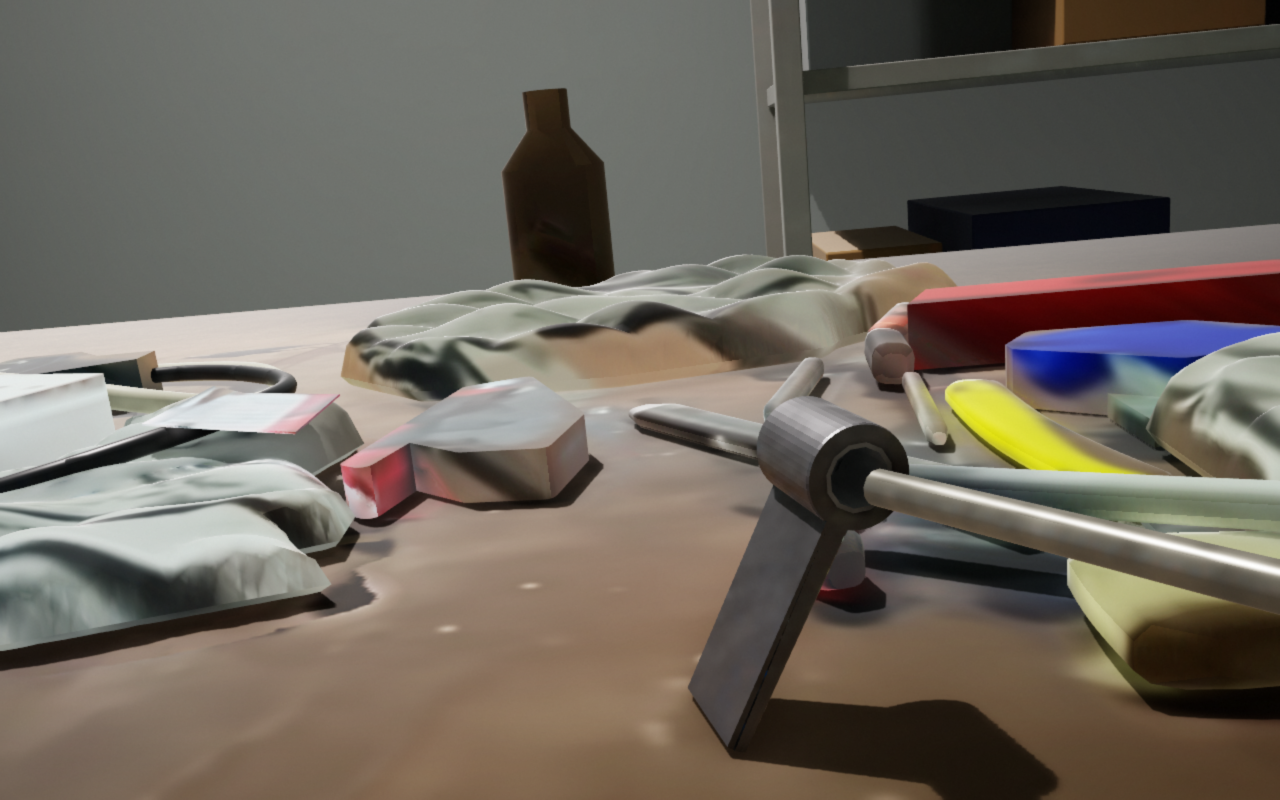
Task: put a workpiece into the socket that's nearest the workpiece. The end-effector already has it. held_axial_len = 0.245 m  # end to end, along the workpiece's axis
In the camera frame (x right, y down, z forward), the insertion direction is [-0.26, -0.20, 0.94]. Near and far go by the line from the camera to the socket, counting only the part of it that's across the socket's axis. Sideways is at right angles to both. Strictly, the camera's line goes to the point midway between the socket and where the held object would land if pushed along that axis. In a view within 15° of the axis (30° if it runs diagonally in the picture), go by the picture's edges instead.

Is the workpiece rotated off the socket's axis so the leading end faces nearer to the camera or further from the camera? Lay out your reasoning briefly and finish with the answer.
Leading end at (877, 487)
50 mm back along its center line: (1239, 577)
If it were straight, that would be at (1131, 635)
The difference has a component of 80.0 px further from the camera
At about 8.08 px/mm, that's 80.0 / 8.08 = 9.9 mm
Its back end leans asin(9.9 / 50) = 11° that way, so its leading end points nearer to the camera
=> nearer
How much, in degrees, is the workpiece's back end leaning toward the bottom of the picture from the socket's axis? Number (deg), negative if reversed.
-12
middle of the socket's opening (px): (859, 477)
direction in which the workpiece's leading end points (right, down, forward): [-0.52, -0.11, 0.85]
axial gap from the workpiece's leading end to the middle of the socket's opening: 4.7 mm
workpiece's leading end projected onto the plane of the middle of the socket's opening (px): (861, 478)
